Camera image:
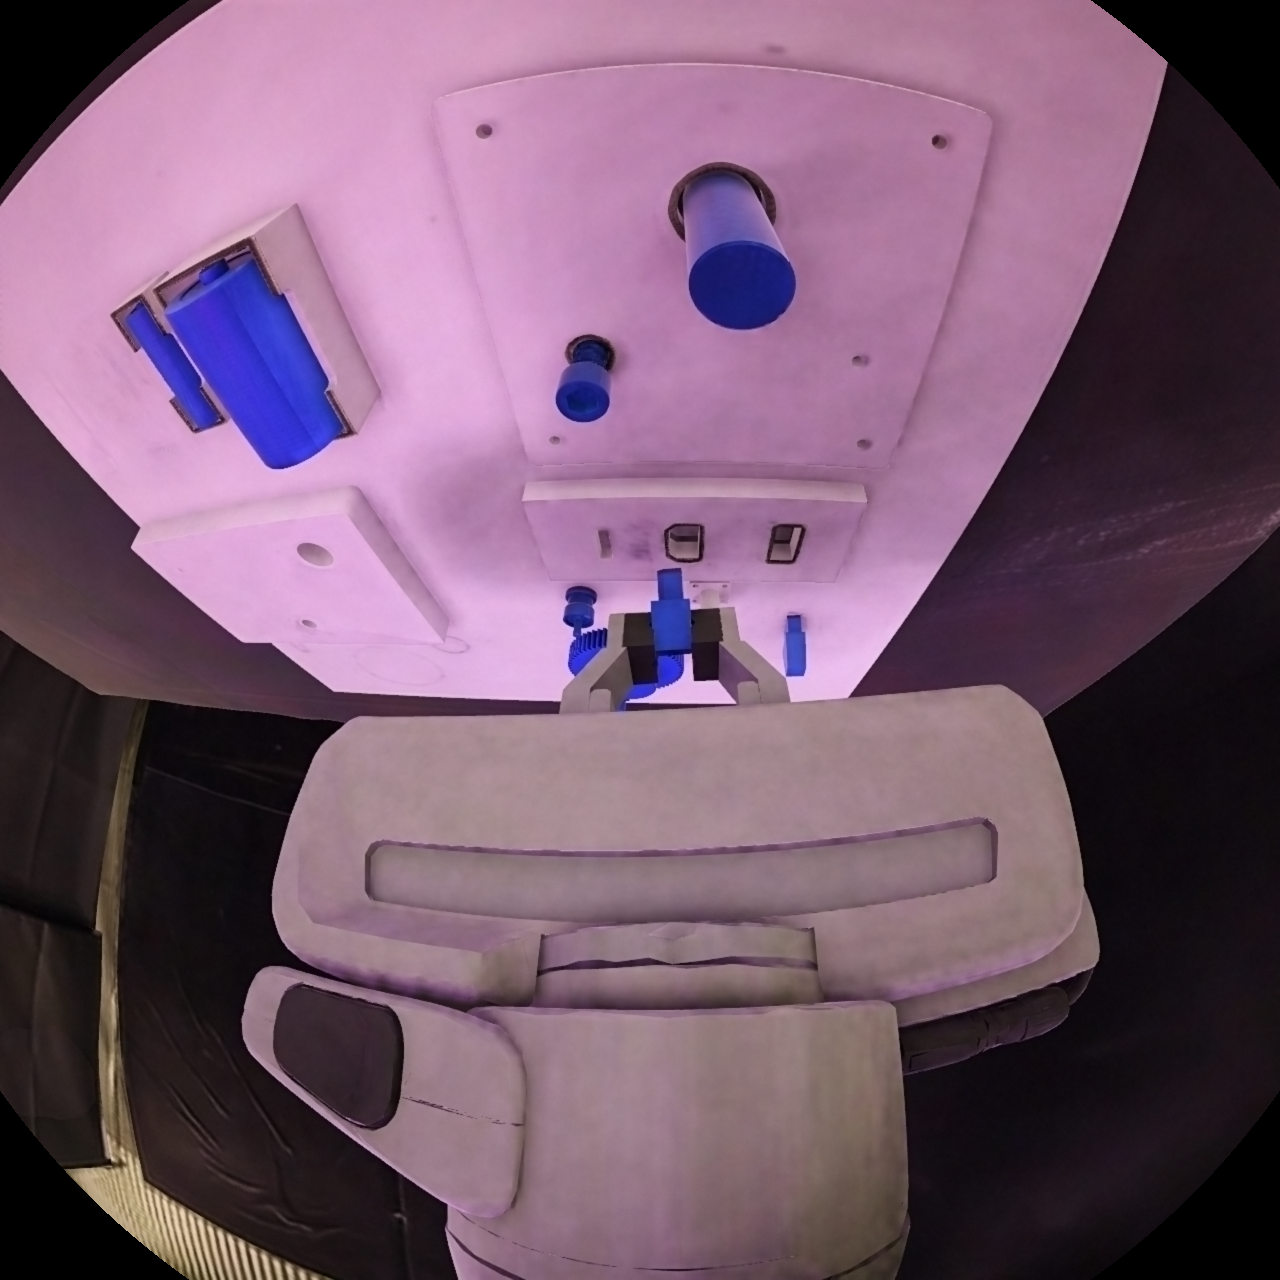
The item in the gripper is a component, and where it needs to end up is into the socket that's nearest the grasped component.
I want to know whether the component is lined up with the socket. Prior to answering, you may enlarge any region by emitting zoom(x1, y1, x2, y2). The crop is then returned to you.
zoom(550, 470, 820, 740)
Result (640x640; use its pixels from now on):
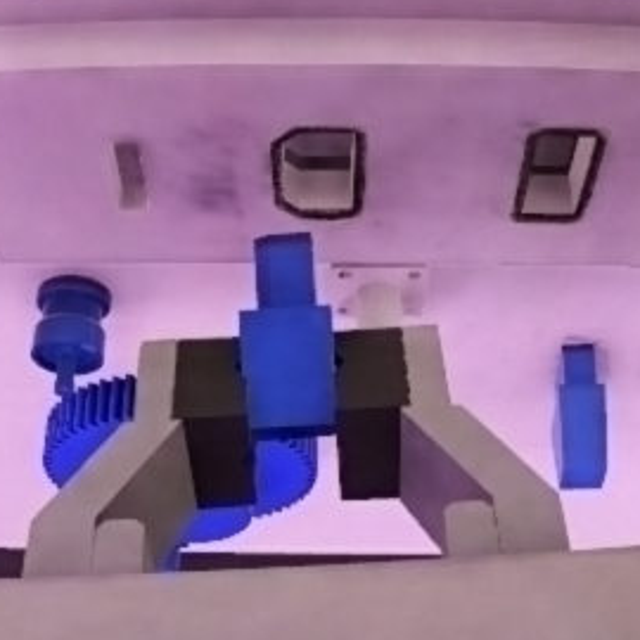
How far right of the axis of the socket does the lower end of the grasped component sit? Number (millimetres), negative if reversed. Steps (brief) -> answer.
Leading end at (286, 247), socket at (318, 174)
Gap along the axis ≈ 18.1 mm
Pushed straight in, it lands at (287, 146)
Its miss has a component of 31.5 px left
Scale that way ≈ 6.7 px/mm
Offset = 31.5 / 6.7 = 4.7 mm
Final answer: -4.7
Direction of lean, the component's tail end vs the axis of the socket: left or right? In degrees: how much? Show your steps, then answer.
Leading end at (286, 247)
20 mm back along its center line: (293, 389)
If it were straight, that would be at (284, 373)
The difference has a component of 9.3 px right
At about 7.46 px/mm, that's 9.3 / 7.46 = 1.2 mm
Its tail end leans asin(1.2 / 20) = 3° that way, so its leading end points left
Final answer: 3 deg right
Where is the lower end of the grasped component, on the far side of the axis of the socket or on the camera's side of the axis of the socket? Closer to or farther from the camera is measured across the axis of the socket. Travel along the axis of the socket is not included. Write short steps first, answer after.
Leading end at (286, 247), socket at (318, 174)
Gap along the axis ≈ 18.1 mm
Pushed straight in, it lands at (287, 146)
Its miss has a component of 28.6 px towards the camera
Scale that way ≈ 4.11 px/mm
Offset = 28.6 / 4.11 = 7.0 mm
Final answer: camera's side
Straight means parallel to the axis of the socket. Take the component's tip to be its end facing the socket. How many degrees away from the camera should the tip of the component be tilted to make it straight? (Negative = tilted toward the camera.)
20°
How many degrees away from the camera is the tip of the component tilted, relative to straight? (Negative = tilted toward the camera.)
-20°
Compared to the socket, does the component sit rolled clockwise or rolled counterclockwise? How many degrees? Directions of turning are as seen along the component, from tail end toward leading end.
4 deg counterclockwise
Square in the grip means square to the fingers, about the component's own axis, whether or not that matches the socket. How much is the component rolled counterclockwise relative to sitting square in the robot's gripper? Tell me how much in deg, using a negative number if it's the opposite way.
2
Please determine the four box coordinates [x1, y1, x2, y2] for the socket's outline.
[282, 132, 355, 213]
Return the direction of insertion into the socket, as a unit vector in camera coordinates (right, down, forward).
[0.04, -0.89, 0.46]
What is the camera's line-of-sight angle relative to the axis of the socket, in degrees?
53
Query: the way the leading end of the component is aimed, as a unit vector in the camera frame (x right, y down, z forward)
[-0.04, -0.99, 0.12]
